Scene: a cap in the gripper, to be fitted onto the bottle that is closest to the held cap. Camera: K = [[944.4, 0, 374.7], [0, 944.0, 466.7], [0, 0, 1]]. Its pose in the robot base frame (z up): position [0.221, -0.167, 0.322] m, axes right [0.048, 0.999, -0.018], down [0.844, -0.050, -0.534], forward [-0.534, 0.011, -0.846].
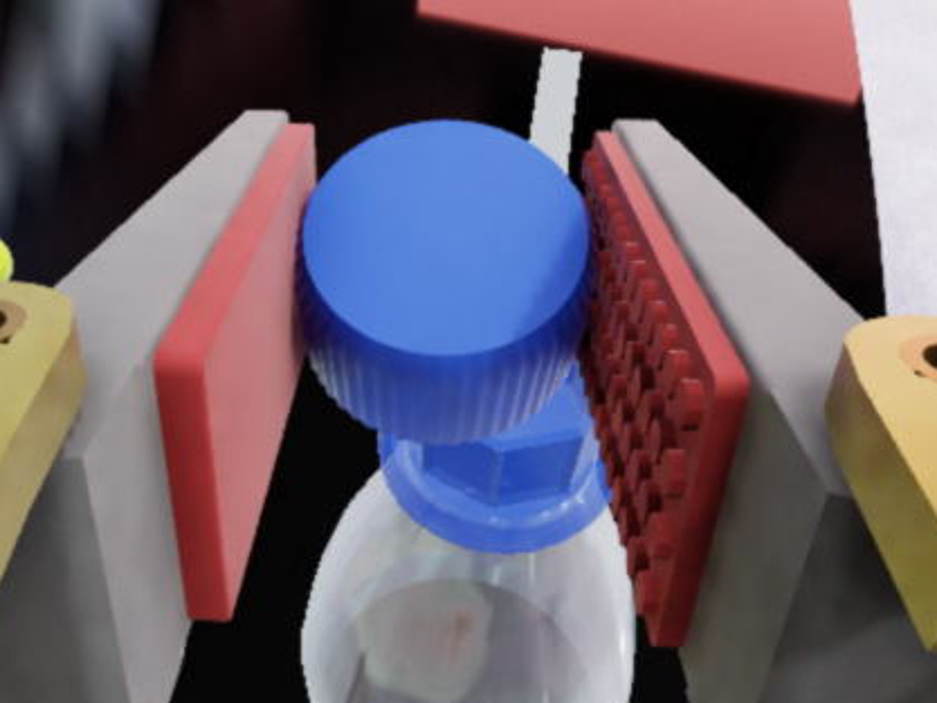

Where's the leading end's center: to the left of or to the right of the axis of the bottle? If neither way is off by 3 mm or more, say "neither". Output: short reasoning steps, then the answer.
Leading end at (440, 320), bottle at (513, 363)
Gap along the axis ≈ 6.8 mm
Pushed straight on, it lands at (438, 359)
Its miss has a component of 74.9 px to the left
Scale that way ≈ 8.63 px/mm
Offset = 74.9 / 8.63 = 8.7 mm
=> Left
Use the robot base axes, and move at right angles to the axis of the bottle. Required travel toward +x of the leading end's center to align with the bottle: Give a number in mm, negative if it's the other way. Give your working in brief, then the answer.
Move to the right ≈ 8.7 mm, along [0.19, 0.98, 0.00]
Move further from the camera ≈ 0.6 mm, along [-0.98, 0.19, 0.00]
x: 8.7 × 0.19 + 0.6 × -0.98 = 1.1 mm
=> 1.1
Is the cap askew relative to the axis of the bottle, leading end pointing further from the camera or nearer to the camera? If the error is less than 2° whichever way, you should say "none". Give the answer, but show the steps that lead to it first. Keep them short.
If it were straight, the cap would be seen about 41° from end-on
It's seen about 32° from end-on
Its top leans 41 - 32 = 9° nearer to the camera, so its leading end points further from the camera
=> Further
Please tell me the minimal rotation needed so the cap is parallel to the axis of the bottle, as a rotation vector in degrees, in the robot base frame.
[-2, -9, 0]
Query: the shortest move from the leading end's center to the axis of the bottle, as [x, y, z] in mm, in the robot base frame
[1.1, 8.6, 0.0]
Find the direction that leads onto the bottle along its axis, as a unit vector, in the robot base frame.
[0.00, 0.00, -1.00]
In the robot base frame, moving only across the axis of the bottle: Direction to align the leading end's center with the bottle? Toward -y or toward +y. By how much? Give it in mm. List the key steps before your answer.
Move to the right ≈ 8.7 mm, along [0.19, 0.98, 0.00]
Move further from the camera ≈ 0.6 mm, along [-0.98, 0.19, 0.00]
y: 8.7 × 0.98 + 0.6 × 0.19 = 8.6 mm
=> 8.6 mm +y
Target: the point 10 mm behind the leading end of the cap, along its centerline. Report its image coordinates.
(443, 267)
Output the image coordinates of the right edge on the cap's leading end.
(579, 334)
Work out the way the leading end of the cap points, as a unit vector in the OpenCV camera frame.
[0.04, 0.39, 0.92]
